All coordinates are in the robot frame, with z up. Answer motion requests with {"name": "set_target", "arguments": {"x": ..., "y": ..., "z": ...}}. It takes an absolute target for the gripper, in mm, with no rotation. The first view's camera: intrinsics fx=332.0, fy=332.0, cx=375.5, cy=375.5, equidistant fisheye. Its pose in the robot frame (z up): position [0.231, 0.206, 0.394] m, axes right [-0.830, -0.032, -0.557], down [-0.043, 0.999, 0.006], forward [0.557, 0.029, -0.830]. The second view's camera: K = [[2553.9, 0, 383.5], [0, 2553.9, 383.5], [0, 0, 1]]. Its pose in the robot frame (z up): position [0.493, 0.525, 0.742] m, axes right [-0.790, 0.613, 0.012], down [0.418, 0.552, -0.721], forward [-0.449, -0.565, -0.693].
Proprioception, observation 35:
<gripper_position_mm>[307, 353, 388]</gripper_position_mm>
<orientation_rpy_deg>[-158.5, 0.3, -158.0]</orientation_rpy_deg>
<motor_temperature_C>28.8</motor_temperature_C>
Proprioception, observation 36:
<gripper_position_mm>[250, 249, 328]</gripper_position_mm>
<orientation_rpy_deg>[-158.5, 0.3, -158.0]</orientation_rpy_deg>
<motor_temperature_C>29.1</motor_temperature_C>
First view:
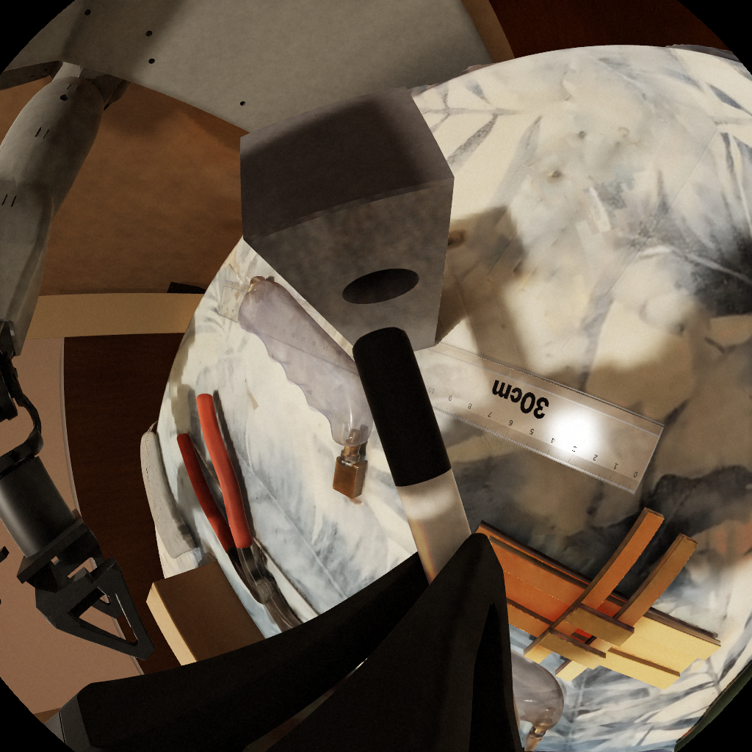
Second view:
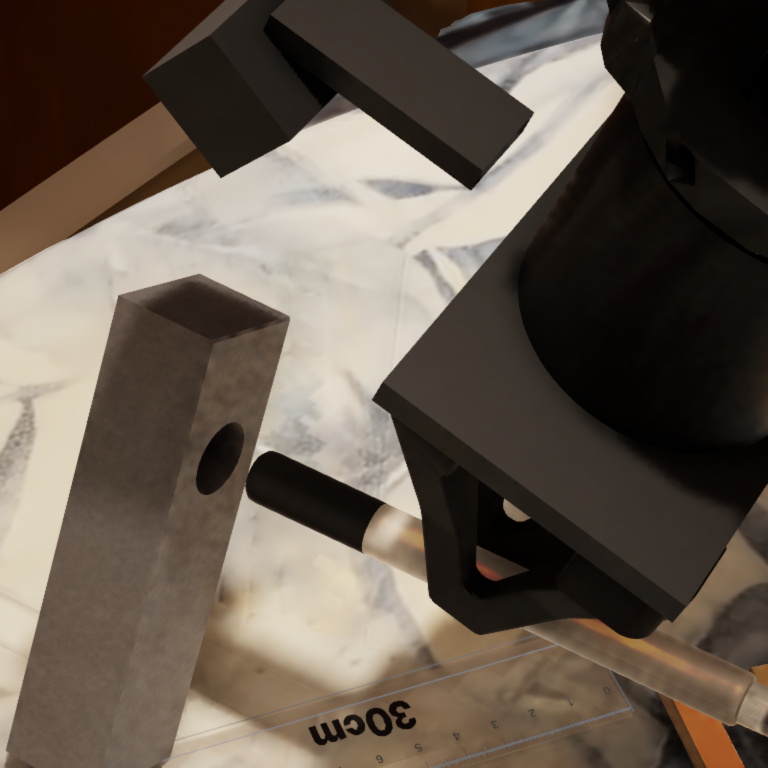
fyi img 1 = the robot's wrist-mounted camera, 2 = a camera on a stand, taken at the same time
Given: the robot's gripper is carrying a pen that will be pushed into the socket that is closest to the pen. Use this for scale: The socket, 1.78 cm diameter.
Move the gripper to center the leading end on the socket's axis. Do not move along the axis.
{"name": "set_target", "arguments": {"x": 248, "y": 248, "z": 324}}
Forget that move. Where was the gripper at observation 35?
[307, 353, 388]
